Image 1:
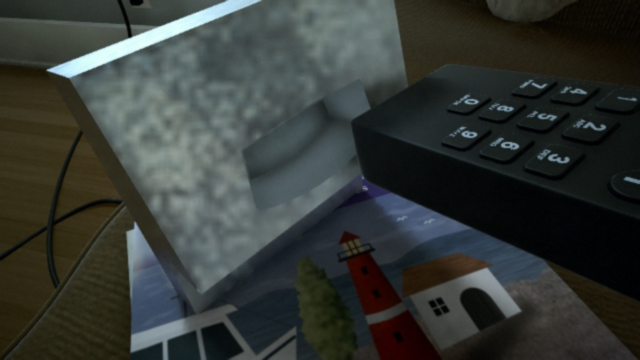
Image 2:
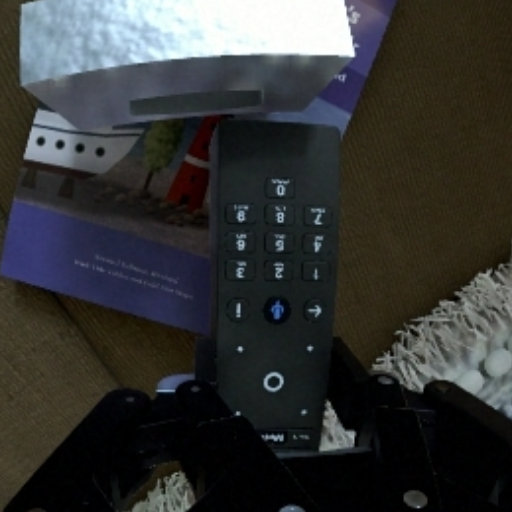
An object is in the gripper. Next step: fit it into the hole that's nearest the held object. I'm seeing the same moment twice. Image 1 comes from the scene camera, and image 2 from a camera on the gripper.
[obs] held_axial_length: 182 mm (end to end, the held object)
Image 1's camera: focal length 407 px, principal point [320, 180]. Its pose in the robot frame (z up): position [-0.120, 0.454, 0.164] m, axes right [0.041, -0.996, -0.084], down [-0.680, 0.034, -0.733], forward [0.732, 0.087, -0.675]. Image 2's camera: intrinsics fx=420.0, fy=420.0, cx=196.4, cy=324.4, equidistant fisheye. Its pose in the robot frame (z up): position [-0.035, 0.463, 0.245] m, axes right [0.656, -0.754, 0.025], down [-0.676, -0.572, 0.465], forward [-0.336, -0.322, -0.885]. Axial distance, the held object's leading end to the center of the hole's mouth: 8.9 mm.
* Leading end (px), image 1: [404, 122]
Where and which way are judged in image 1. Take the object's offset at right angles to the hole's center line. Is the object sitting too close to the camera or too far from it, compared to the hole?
Too far
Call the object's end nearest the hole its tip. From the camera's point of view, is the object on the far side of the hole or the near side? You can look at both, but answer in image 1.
The far side
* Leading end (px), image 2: [275, 125]
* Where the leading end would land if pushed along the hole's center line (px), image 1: [382, 118]
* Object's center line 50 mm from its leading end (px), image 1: [572, 168]
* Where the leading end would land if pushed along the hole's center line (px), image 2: [272, 103]
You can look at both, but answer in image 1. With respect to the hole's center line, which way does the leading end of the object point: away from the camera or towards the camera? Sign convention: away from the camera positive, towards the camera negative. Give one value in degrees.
+3
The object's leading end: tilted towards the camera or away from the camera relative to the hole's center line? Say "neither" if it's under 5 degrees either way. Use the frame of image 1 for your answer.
neither
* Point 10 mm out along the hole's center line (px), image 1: [339, 152]
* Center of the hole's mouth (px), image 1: [316, 145]
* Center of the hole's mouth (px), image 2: [196, 103]
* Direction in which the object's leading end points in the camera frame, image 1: [-0.58, -0.31, 0.75]
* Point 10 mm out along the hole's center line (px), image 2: [199, 129]
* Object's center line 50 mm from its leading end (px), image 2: [274, 259]
